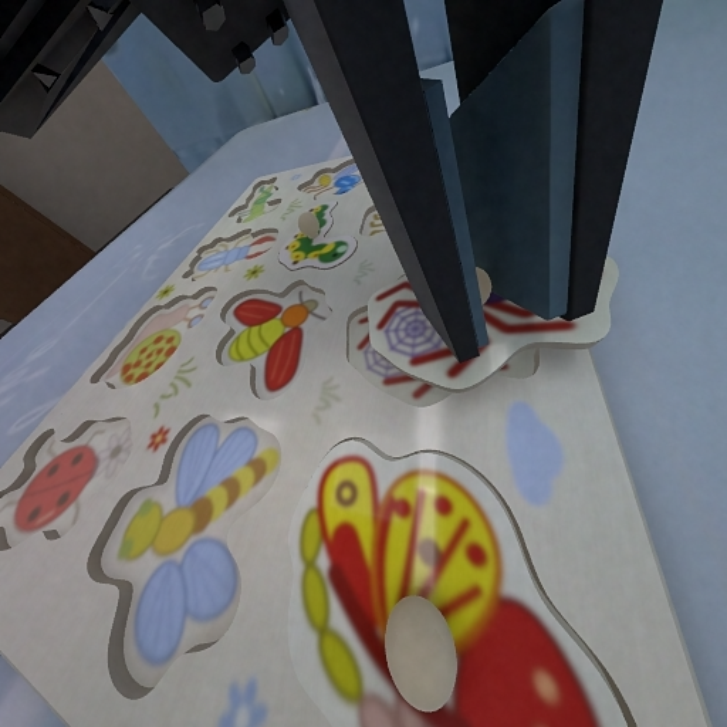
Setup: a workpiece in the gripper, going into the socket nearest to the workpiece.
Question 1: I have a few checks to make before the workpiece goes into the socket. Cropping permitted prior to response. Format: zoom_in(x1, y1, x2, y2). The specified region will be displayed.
zoom_in(280, 120, 720, 560)
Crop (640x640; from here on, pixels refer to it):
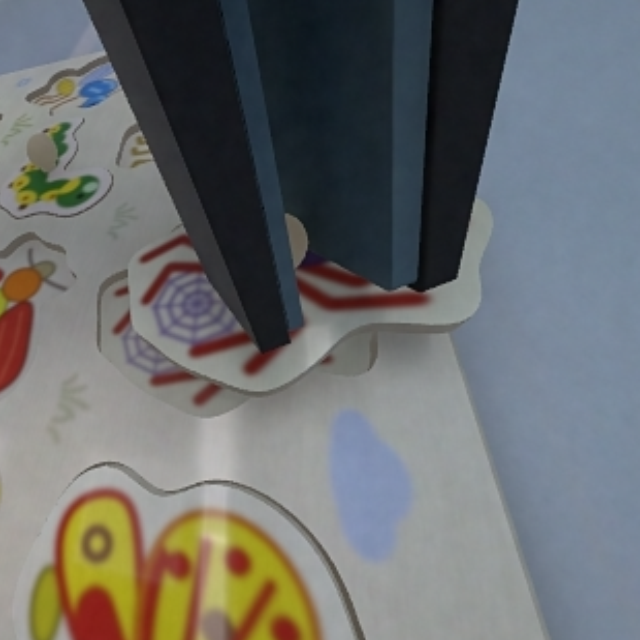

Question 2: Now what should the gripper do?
Swing the workpiece's back end 8° right and 5° to the far side, pivoting on its leading end. Shift the workpiece 9.0 mm left and 4.3 mm to the near side. Then slide it straight in.
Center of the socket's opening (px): (225, 297)
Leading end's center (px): (271, 262)
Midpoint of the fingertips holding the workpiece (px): (296, 274)
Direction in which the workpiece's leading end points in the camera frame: [0.38, 0.42, 0.82]
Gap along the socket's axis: 8.4 mm
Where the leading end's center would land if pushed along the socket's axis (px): (265, 287)
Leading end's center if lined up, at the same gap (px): (227, 274)
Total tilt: 10°
